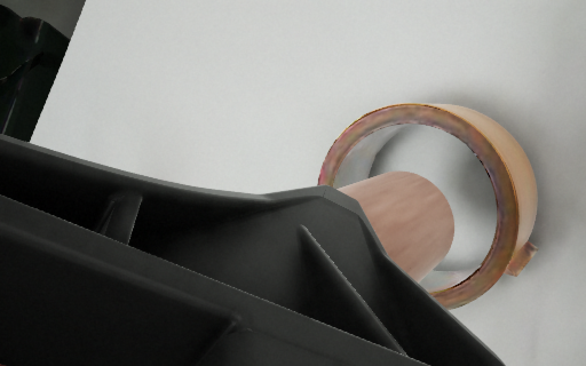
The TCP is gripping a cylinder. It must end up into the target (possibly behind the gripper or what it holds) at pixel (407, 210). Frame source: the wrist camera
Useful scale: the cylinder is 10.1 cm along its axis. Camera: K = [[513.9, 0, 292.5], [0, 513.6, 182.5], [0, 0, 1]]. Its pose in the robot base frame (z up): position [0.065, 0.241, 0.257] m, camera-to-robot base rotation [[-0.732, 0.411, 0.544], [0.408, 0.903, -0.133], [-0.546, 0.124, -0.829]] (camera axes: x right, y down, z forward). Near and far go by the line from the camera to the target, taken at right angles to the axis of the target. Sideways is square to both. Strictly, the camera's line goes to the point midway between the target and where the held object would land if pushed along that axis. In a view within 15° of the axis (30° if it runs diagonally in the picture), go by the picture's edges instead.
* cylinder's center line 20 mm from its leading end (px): (382, 233)
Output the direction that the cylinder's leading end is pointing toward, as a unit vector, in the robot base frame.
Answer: [0.01, -0.02, -1.00]
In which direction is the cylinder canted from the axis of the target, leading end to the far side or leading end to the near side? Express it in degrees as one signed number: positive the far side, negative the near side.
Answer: 0
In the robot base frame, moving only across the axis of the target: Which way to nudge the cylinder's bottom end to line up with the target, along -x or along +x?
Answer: +x
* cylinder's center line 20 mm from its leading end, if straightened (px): (382, 232)
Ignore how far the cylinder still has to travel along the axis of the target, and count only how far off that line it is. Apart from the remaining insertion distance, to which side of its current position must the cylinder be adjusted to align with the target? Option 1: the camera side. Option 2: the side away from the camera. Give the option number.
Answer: 2
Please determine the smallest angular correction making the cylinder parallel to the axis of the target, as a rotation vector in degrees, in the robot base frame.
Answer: [1, 0, 0]
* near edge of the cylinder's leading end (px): (448, 200)
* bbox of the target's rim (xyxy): [331, 123, 498, 293]
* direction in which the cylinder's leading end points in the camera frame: [0.53, -0.14, 0.84]
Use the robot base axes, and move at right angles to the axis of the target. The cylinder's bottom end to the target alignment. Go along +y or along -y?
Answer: -y
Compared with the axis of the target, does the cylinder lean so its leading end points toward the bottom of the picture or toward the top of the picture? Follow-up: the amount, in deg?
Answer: up, 1°
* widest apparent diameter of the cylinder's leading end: 107 px
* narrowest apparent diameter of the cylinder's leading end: 97 px
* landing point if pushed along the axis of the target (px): (419, 213)
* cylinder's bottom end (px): (401, 222)
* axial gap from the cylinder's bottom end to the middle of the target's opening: 21.0 mm
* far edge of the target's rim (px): (341, 243)
